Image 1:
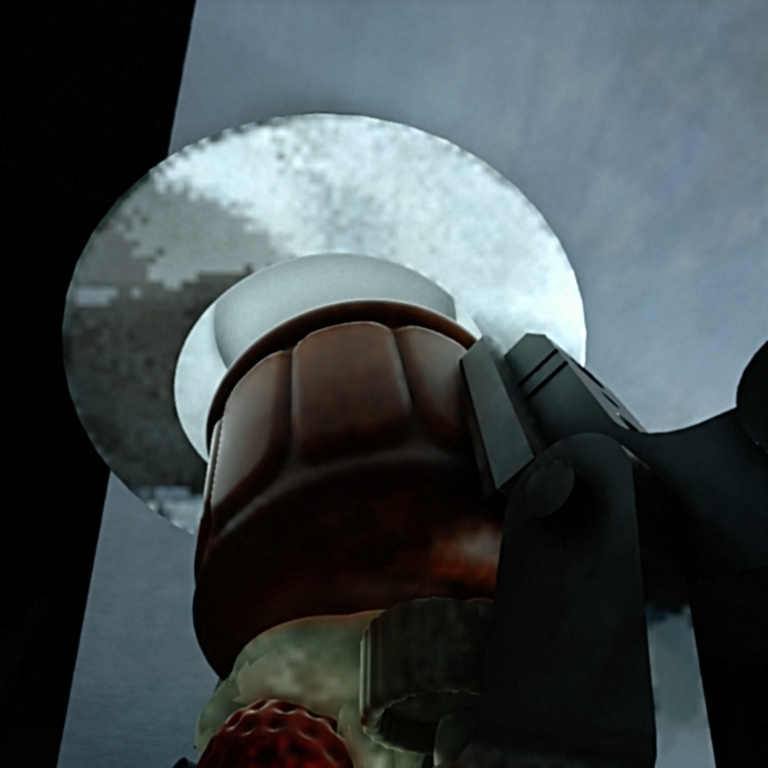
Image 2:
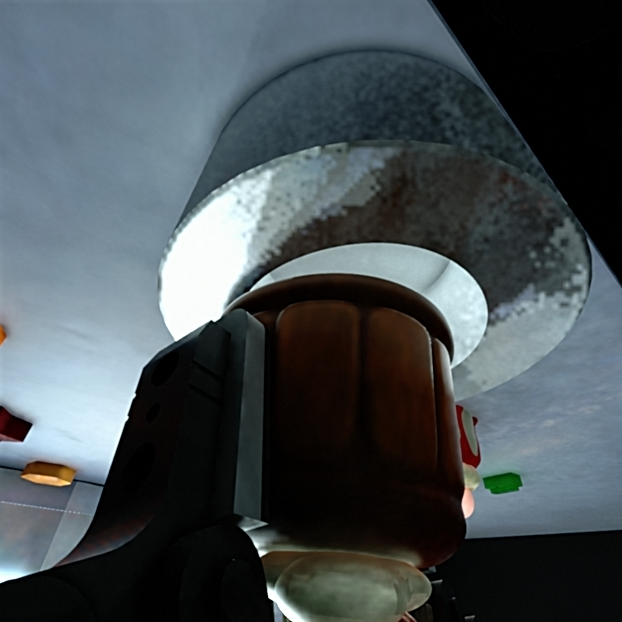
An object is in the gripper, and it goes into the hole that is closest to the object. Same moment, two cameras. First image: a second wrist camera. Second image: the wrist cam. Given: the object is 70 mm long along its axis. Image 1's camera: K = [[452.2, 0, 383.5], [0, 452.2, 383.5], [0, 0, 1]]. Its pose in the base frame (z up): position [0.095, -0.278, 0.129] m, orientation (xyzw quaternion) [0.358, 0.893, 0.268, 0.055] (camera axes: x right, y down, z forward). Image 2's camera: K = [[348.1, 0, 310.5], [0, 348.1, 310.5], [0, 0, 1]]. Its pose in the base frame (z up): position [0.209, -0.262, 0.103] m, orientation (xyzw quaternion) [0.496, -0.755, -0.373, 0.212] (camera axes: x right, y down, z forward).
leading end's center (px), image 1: (364, 432)
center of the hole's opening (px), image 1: (339, 405)
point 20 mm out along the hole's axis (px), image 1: (341, 468)
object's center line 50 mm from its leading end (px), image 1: (401, 679)
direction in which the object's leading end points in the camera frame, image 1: [-0.13, -0.53, 0.84]
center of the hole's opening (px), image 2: (359, 338)
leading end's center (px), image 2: (333, 349)
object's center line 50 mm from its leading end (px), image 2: (323, 573)
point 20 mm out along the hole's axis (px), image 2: (362, 406)
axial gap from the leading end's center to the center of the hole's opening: 2 mm
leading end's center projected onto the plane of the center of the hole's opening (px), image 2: (333, 343)
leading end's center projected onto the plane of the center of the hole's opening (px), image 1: (363, 426)
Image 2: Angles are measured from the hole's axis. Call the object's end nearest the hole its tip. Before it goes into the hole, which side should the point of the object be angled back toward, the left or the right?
It should be angled back toward the left.
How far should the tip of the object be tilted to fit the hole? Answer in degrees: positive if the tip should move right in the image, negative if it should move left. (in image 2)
-1.5°
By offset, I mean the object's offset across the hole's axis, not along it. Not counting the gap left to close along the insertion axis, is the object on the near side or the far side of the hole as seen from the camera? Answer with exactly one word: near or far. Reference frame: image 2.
far
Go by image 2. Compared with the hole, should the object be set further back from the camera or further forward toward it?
Further forward
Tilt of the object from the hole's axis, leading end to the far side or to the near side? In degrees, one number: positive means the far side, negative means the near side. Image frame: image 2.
-1.7
